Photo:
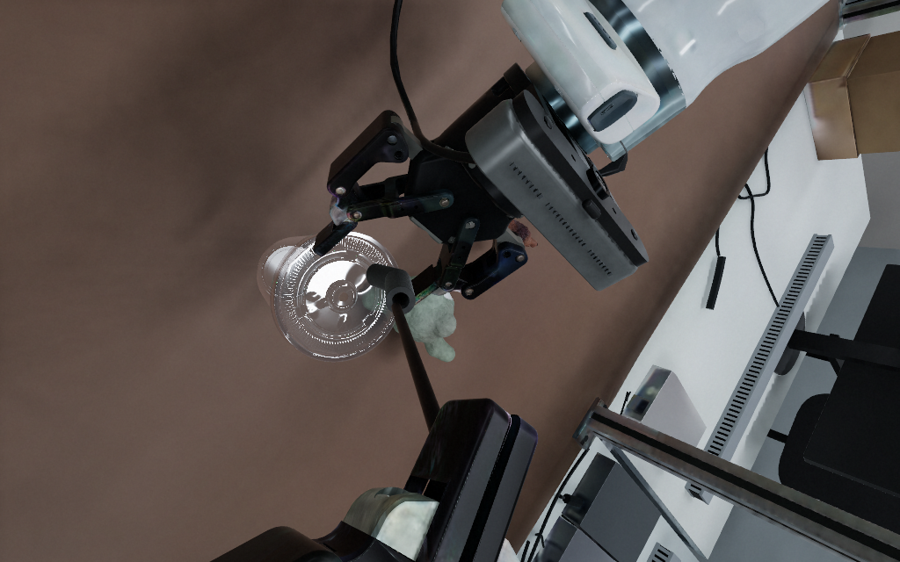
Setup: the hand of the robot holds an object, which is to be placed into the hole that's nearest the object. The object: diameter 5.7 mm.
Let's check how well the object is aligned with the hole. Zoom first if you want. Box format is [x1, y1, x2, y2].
[360, 270, 460, 370]
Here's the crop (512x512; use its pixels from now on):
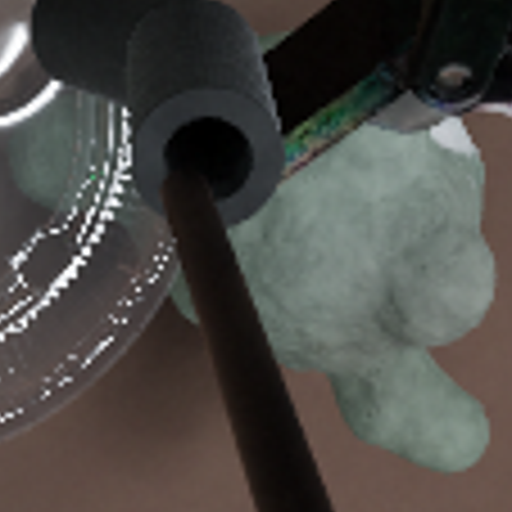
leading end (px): [184, 191]
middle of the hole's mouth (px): [208, 159]
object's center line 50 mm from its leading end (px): [230, 324]
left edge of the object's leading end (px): [160, 195]
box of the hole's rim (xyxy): [162, 117, 253, 202]
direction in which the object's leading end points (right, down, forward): [-0.20, -0.21, 0.96]
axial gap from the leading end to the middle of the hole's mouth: 9 mm
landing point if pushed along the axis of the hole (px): [181, 166]
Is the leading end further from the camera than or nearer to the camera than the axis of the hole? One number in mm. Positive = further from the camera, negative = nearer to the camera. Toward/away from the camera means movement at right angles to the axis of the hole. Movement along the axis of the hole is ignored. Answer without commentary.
0
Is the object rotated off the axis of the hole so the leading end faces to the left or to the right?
left
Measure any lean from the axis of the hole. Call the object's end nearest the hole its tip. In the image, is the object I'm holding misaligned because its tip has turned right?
No
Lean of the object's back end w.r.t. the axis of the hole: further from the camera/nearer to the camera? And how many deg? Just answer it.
nearer, 3.6 degrees
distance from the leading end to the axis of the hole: 3 mm
